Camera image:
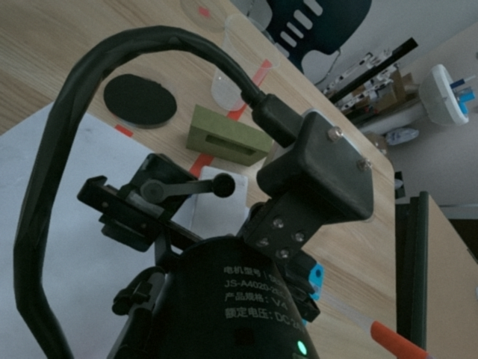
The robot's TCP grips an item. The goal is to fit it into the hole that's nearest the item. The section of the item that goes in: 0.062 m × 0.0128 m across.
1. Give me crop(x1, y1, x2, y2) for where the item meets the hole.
crop(160, 90, 340, 270)
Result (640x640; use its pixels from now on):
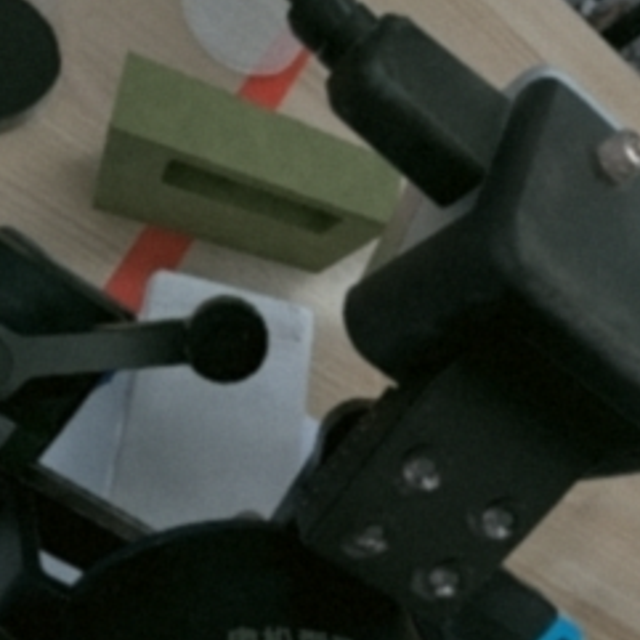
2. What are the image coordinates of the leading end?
(235, 291)
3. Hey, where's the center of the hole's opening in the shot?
(254, 200)
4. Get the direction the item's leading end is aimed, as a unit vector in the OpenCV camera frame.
[0.11, -0.95, 0.29]
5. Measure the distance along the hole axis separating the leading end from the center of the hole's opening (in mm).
32.2 mm
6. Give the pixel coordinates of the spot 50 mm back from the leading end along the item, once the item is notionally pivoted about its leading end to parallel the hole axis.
(214, 428)
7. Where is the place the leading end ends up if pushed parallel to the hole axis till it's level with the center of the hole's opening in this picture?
(247, 213)
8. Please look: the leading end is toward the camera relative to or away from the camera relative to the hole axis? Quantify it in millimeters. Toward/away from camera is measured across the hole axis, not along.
away, 10.9 mm
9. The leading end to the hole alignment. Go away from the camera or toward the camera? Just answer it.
toward
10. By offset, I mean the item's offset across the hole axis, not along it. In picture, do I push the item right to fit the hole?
Yes
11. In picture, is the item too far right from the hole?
No
